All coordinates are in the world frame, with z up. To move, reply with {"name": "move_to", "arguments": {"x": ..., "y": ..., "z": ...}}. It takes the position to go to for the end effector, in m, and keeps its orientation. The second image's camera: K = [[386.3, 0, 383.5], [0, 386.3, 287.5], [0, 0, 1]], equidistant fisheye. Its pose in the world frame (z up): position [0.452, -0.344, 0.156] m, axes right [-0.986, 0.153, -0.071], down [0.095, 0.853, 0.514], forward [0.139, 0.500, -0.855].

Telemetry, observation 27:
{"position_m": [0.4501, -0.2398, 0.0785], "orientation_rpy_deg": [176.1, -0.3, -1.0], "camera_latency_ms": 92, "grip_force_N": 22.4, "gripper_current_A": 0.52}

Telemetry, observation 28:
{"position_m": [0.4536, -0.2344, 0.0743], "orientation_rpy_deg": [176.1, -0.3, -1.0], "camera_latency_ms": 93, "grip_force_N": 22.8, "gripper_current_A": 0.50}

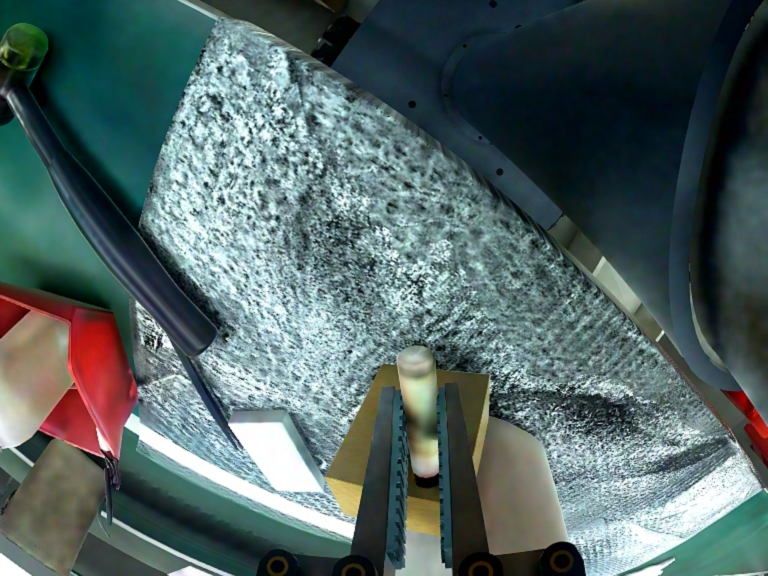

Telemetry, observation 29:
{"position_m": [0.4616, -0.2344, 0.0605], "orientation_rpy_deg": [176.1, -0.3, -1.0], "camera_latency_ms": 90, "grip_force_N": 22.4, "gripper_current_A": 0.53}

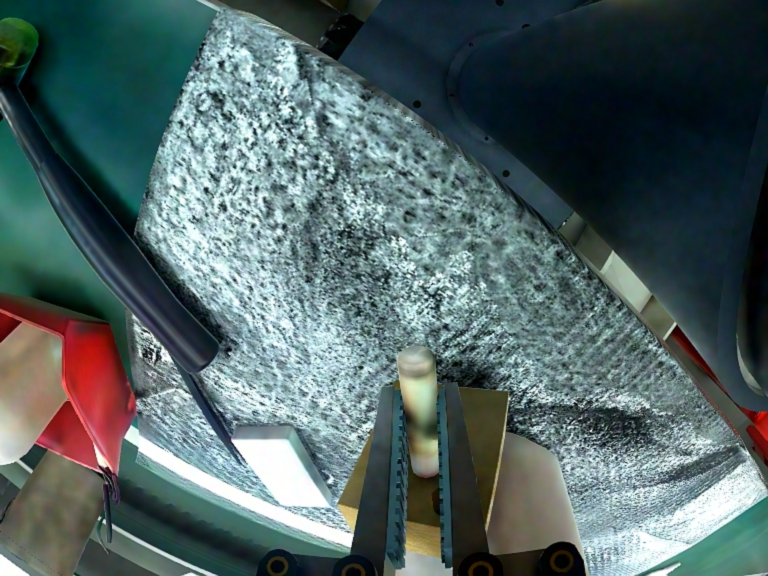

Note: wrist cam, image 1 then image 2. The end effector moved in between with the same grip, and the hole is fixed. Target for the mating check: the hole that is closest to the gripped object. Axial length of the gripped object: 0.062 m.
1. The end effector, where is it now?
[0.4616, -0.2344, 0.0605]
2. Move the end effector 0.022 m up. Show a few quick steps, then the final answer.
Now at [0.4616, -0.2344, 0.0605]
Move by [0.0000, 0.0000, 0.0220]
x: 0.4616 + 0.0000 = 0.4616
y: -0.2344 + 0.0000 = -0.2344
z: 0.0605 + 0.0220 = 0.0825
Answer: {"name": "move_to", "arguments": {"x": 0.4616, "y": -0.2344, "z": 0.0825}}
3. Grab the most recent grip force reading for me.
22.4 N
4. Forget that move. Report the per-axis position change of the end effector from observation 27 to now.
[0.0115, 0.0054, -0.0180]
